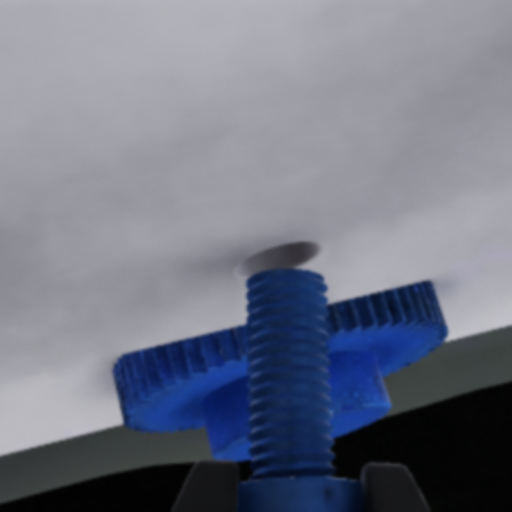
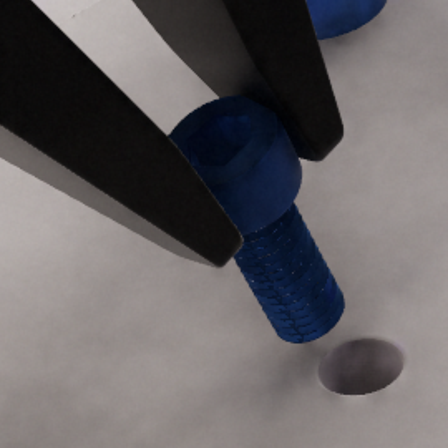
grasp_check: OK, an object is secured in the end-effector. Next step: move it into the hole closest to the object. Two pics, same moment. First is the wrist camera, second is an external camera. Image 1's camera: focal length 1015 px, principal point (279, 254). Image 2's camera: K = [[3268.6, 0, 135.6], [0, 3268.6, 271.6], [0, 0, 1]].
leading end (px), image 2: (310, 315)
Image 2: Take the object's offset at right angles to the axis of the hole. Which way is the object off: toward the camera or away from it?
Away from the camera, 4.8 mm.
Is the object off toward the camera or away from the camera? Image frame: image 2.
away from the camera
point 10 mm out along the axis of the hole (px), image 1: (303, 349)
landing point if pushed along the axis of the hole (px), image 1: (275, 242)
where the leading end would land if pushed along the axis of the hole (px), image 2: (316, 345)
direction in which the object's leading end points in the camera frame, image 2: [0.37, 0.64, 0.67]
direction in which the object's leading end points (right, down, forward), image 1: [-0.03, -0.94, 0.33]
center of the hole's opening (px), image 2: (360, 365)
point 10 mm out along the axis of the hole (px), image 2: (345, 292)
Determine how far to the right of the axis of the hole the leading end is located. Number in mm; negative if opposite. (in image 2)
-4.2
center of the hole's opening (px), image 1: (278, 261)
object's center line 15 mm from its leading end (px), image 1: (292, 430)
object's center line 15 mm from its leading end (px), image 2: (262, 224)
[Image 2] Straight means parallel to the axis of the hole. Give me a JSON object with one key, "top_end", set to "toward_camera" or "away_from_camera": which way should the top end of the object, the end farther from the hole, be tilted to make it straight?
{"top_end": "away_from_camera"}
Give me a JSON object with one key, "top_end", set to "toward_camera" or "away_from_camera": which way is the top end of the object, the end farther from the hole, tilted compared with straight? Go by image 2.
{"top_end": "toward_camera"}
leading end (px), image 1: (286, 281)
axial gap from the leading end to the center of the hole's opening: 4.2 mm
